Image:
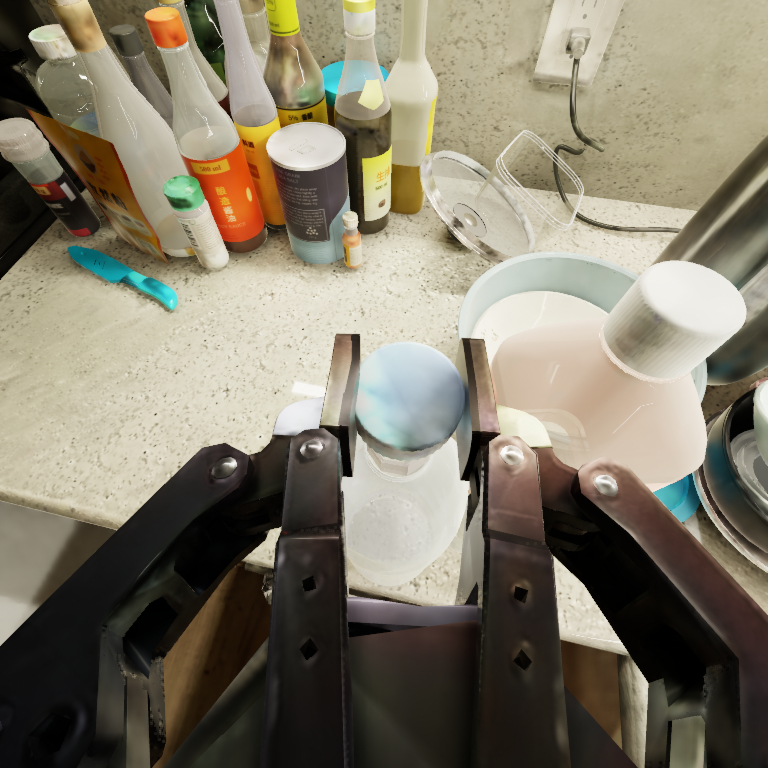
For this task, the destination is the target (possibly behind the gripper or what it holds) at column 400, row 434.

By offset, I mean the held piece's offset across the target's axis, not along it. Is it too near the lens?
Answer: Yes
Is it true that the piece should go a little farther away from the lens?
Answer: Yes
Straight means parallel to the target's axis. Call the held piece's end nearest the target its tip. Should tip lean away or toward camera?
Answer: toward
